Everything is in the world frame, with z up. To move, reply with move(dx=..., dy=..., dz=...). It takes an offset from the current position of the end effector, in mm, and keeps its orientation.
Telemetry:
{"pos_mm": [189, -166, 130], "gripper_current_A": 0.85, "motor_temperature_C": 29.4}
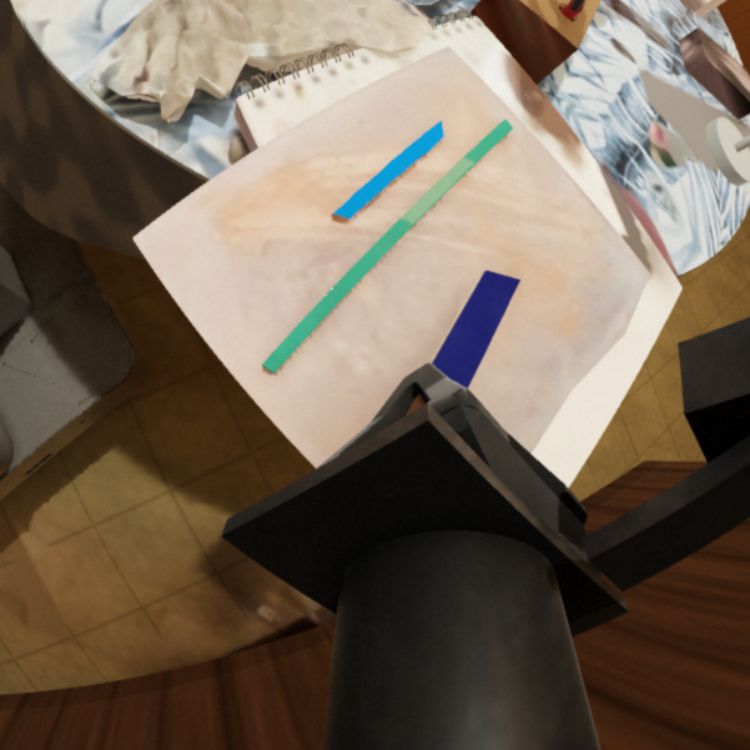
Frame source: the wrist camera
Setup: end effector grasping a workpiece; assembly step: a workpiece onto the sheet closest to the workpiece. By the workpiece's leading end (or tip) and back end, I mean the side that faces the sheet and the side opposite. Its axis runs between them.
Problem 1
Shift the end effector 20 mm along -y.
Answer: move(dx=0, dy=-20, dz=0)
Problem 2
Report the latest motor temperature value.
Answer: 29.4 C
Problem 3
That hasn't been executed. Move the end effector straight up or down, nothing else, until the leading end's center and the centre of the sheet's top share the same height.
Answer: move(dx=0, dy=0, dz=-33)
